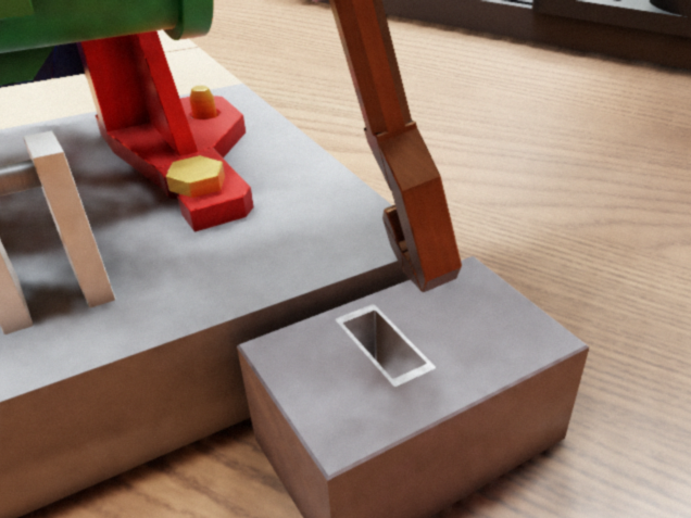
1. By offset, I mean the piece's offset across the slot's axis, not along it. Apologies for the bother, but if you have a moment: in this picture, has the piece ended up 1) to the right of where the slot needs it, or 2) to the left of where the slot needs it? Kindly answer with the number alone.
1

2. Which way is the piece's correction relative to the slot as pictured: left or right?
Left

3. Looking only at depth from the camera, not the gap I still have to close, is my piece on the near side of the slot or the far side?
It's on the far side.

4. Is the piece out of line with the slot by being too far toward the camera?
No

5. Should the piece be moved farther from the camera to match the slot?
No

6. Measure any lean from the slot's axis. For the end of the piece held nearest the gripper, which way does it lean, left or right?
left

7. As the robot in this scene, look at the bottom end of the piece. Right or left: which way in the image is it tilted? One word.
right

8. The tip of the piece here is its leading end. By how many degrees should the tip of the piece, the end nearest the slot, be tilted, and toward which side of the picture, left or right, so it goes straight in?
15° to the left

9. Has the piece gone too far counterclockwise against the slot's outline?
No

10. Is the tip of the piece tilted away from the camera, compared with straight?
No

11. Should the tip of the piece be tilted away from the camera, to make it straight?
Yes
